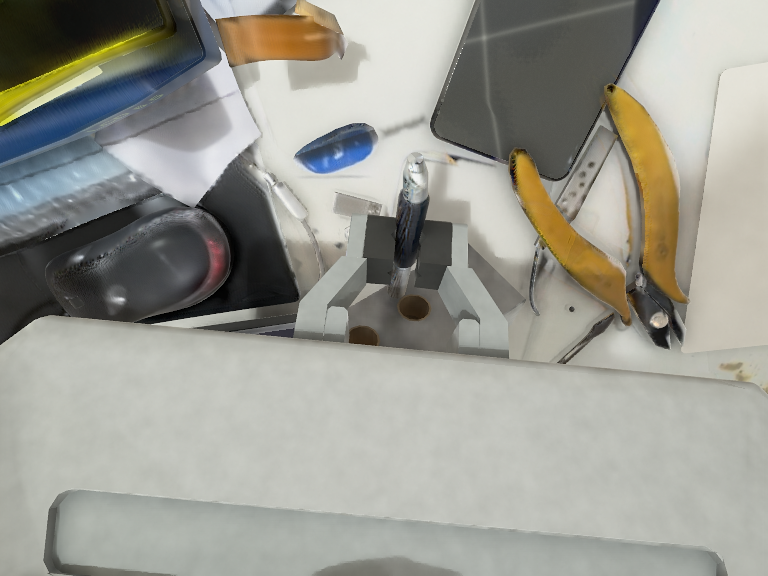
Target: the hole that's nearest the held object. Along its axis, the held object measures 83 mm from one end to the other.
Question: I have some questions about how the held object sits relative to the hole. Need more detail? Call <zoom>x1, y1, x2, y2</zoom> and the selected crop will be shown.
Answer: <zoom>350, 230, 450, 330</zoom>
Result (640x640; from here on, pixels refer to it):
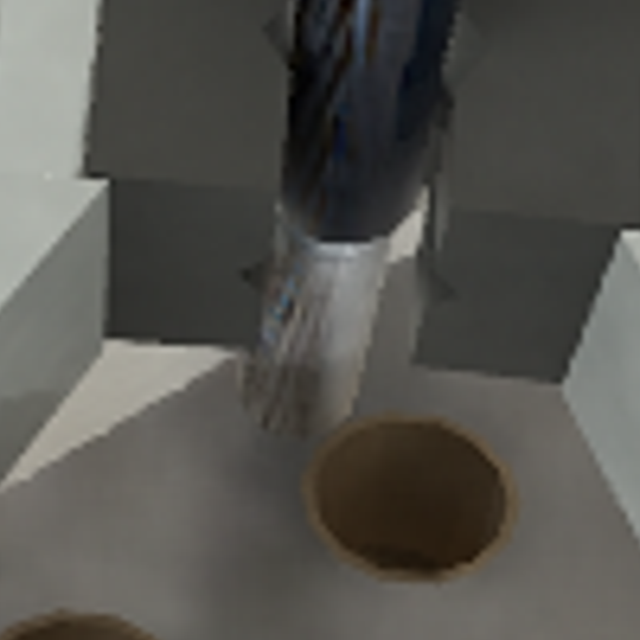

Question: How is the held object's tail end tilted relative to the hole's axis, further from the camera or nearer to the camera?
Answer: Nearer

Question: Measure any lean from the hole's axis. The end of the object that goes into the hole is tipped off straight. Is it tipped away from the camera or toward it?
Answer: away

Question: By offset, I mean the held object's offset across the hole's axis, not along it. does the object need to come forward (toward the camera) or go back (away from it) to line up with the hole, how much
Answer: forward, 3 mm

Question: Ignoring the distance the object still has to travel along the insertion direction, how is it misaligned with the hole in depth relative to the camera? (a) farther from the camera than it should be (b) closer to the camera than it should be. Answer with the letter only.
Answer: a
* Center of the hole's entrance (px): (410, 495)
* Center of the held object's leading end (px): (295, 393)
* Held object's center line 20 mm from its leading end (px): (314, 257)
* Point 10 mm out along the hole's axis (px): (427, 416)
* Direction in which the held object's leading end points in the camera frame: [-0.03, 0.42, 0.91]
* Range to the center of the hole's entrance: 18.9 cm
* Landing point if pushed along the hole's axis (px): (290, 435)
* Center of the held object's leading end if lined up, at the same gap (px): (419, 454)
